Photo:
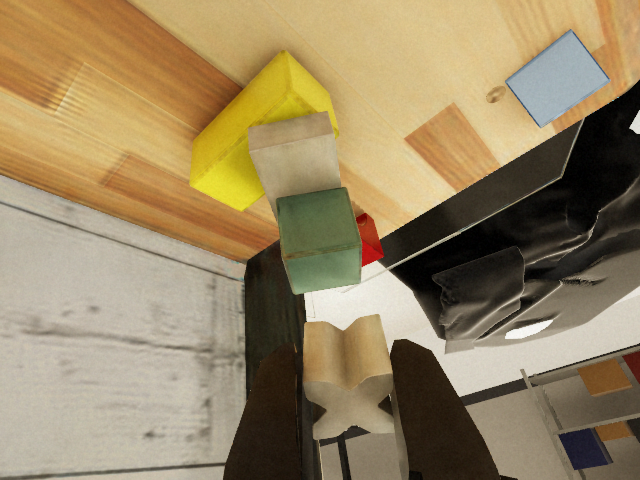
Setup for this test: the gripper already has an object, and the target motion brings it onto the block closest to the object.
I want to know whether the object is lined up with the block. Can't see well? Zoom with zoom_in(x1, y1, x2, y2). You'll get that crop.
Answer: zoom_in(220, 150, 490, 420)
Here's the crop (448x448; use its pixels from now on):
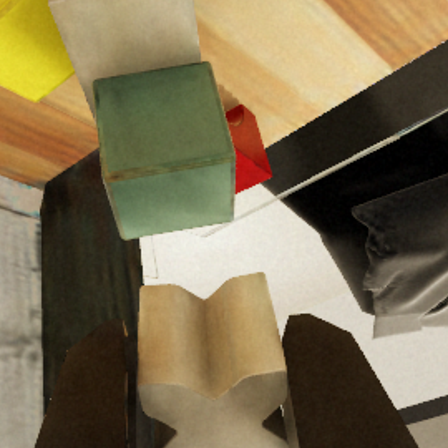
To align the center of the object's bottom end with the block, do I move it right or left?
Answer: left
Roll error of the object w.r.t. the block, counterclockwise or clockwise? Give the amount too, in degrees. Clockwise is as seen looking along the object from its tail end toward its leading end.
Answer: 0 degrees
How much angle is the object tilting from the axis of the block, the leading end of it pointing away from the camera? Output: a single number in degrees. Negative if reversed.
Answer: +28
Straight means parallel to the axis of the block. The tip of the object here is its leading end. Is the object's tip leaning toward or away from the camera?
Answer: It's leaning away from the camera.
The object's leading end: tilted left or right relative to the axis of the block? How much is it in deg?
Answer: right, 4 degrees
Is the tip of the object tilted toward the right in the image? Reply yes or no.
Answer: yes
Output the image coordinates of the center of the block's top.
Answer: (174, 203)
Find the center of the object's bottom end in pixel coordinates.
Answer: (207, 325)
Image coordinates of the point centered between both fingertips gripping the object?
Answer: (210, 354)
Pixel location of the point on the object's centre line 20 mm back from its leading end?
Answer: (215, 407)
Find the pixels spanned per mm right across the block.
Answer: 4.4
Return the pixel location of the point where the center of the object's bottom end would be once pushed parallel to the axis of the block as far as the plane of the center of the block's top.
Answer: (184, 202)
